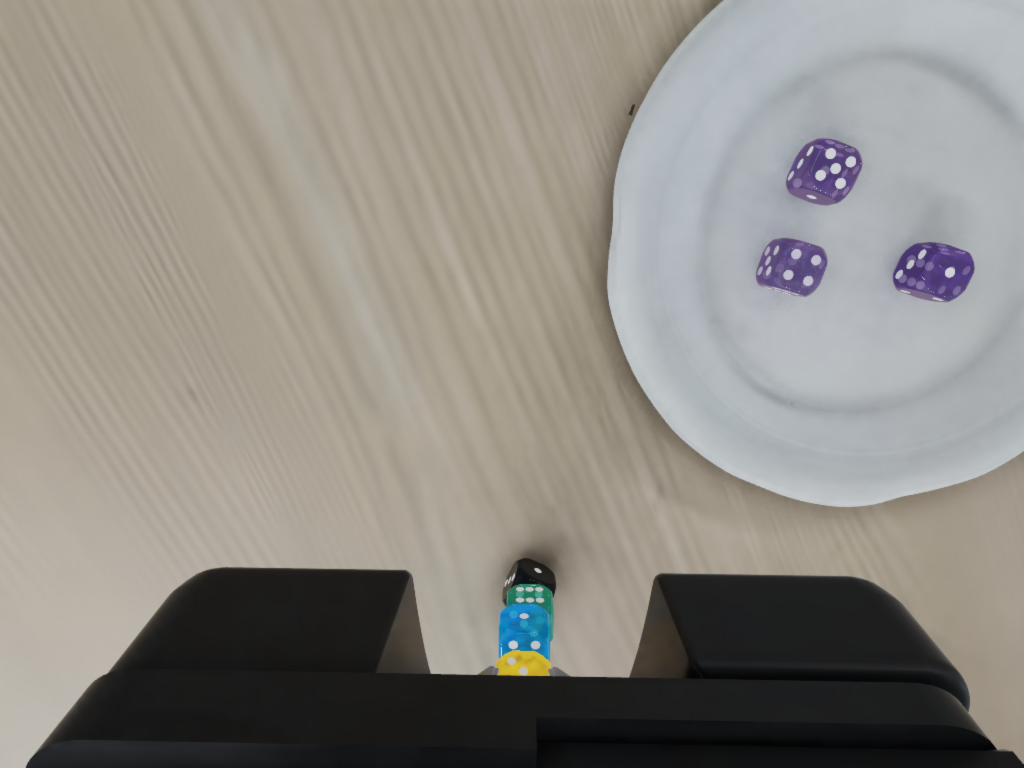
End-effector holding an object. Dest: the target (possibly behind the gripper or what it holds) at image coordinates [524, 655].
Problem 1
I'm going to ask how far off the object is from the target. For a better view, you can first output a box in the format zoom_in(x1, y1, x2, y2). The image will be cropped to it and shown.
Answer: zoom_in(470, 600, 580, 710)
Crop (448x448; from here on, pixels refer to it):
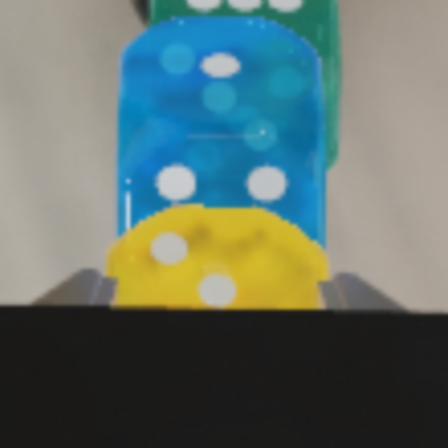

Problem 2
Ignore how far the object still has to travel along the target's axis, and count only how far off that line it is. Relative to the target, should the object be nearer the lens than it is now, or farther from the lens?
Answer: Nearer

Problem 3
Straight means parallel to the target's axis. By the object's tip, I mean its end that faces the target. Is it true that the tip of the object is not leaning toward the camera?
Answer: No

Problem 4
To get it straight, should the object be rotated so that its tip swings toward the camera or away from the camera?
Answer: Away from the camera

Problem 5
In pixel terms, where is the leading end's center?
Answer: (215, 274)

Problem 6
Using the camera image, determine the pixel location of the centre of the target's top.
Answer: (221, 224)

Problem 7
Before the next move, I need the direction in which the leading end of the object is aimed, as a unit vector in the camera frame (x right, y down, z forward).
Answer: [0.02, -0.40, 0.91]

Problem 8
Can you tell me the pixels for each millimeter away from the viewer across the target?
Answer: 13.5

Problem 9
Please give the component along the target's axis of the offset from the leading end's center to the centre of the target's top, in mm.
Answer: 2.6 mm

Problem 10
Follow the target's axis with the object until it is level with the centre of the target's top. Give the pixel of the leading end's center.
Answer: (215, 248)

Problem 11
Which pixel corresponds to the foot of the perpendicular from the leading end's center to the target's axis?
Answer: (222, 250)
